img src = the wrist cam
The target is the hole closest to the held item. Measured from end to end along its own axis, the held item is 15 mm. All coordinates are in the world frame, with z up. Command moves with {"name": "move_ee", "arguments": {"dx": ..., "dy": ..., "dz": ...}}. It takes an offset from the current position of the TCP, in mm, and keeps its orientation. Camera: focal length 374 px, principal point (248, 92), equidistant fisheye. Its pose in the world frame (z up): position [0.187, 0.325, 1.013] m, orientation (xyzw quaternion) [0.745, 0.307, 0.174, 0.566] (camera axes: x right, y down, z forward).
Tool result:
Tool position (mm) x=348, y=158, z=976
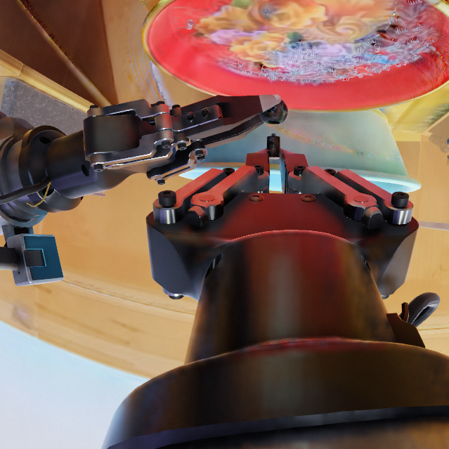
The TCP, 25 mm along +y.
{"name": "move_ee", "arguments": {"dx": 0, "dy": 25, "dz": 0}}
